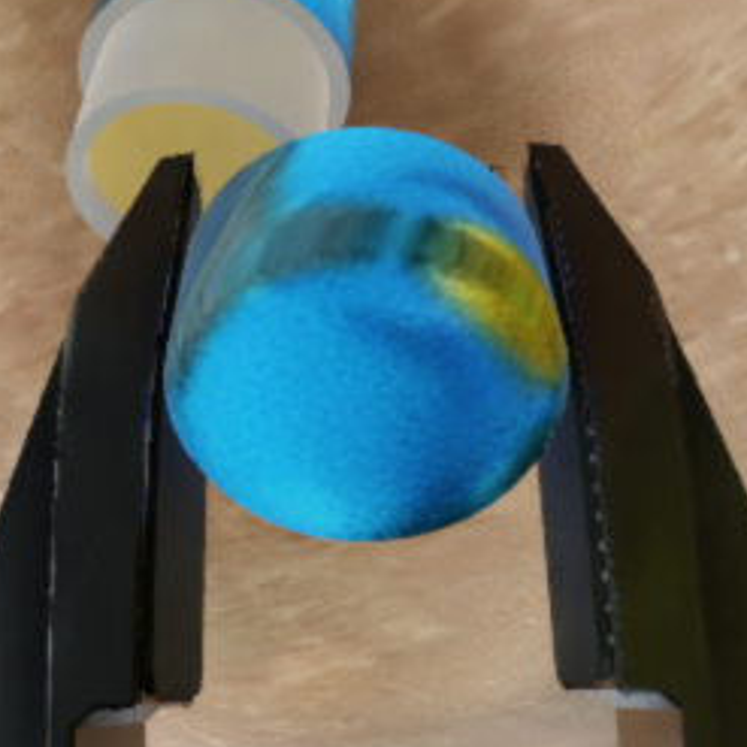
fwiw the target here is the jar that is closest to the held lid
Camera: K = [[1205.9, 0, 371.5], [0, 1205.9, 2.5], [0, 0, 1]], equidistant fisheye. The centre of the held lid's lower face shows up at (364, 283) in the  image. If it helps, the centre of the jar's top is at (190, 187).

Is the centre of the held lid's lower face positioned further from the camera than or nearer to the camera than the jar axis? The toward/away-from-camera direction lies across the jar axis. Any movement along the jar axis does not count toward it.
Nearer

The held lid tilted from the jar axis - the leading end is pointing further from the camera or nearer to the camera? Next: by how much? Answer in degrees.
15° further

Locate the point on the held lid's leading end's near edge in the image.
(390, 124)

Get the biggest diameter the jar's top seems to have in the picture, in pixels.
256

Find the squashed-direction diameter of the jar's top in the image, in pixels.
183

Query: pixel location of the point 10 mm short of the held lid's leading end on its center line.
(365, 345)

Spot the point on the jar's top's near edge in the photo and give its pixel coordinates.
(197, 87)

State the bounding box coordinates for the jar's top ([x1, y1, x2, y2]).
[65, 88, 318, 274]

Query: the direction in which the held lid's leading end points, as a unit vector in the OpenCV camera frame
[-0.02, -0.33, 0.94]

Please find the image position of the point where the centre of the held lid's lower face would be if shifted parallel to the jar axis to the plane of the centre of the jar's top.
(368, 179)
